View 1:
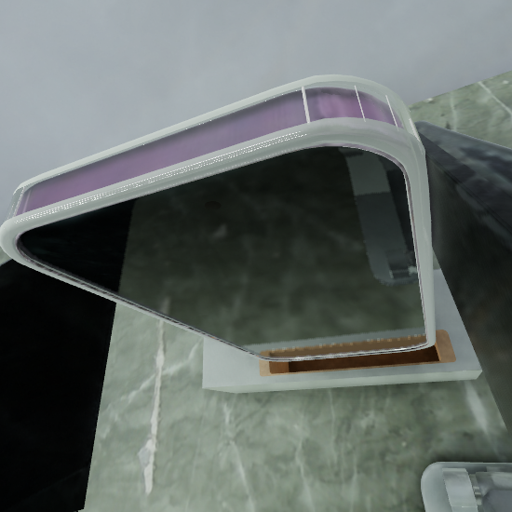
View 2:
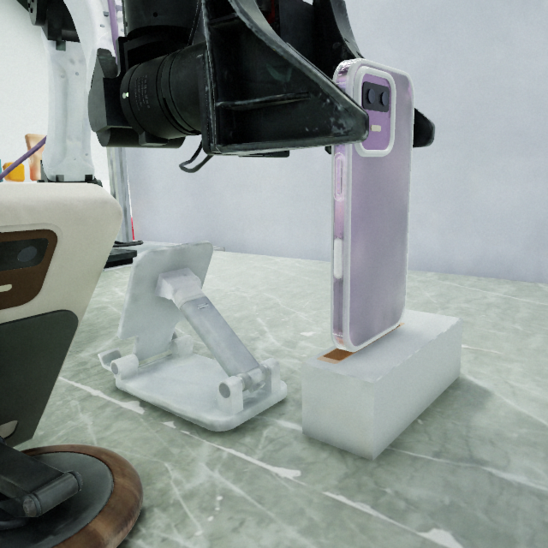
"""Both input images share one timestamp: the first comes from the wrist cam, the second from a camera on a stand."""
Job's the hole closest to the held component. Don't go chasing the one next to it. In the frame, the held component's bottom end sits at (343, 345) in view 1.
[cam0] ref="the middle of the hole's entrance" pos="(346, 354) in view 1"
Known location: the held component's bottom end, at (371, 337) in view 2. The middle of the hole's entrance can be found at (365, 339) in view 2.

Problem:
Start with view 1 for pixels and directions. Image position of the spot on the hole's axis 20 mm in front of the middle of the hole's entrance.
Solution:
(336, 347)

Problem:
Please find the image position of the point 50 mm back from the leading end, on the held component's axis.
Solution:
(315, 320)

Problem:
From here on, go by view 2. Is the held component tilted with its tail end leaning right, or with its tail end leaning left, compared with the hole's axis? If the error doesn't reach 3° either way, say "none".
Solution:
none

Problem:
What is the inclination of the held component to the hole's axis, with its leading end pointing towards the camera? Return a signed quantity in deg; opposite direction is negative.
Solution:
-1

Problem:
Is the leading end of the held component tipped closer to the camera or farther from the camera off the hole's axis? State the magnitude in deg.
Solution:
farther, 1°

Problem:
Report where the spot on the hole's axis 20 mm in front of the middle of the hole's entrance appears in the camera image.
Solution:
(365, 307)

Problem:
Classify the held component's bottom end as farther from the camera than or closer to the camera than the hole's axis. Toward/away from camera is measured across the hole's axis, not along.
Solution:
closer

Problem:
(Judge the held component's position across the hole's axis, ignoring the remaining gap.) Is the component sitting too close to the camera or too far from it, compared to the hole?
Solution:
Too close

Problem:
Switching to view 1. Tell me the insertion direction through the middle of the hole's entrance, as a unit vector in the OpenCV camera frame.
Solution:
[0.44, 0.47, 0.76]

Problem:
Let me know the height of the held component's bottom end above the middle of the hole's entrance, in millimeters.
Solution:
1.8 mm

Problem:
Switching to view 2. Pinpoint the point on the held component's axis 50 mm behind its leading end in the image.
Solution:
(373, 255)

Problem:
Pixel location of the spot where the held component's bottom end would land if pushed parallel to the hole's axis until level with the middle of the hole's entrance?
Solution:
(371, 340)

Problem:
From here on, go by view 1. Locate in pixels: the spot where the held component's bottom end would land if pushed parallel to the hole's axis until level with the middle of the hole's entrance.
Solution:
(344, 345)

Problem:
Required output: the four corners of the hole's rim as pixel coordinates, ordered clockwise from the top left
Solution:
(268, 349), (433, 332), (441, 360), (269, 374)

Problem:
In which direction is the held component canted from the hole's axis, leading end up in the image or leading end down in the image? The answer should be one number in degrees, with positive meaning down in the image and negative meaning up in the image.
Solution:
1
